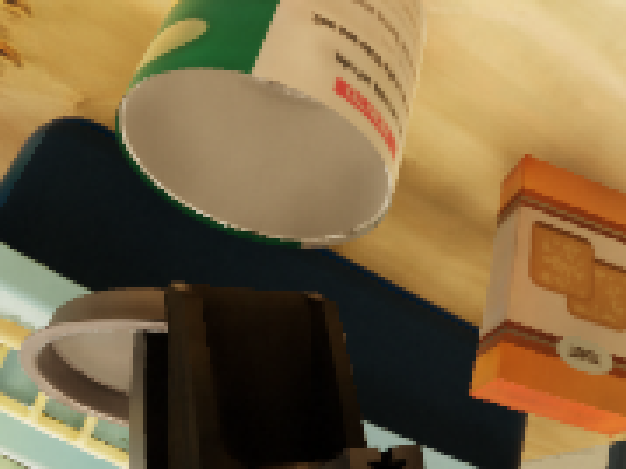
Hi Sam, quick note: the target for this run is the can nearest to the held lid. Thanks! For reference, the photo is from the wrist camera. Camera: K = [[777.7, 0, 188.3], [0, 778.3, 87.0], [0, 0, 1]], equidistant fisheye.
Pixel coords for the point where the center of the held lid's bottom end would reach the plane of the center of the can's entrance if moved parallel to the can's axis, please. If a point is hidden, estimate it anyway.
(253, 176)
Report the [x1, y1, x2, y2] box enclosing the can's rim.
[123, 66, 387, 237]
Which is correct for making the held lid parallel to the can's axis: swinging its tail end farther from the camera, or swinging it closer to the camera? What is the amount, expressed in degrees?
5° farther
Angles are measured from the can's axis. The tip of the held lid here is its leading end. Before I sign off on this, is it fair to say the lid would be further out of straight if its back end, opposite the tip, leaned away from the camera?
No
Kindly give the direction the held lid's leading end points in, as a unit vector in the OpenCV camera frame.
[0.14, -0.73, 0.67]
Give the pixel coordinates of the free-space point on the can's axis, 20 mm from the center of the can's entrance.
(224, 236)
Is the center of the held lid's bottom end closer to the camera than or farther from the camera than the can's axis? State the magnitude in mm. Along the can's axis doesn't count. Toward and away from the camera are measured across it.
5.3 mm farther
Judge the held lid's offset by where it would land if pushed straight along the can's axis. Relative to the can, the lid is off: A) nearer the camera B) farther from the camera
B
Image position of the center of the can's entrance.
(252, 162)
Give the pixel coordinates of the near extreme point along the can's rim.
(281, 79)
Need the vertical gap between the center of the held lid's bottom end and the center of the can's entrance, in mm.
45.6
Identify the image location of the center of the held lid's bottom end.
(187, 353)
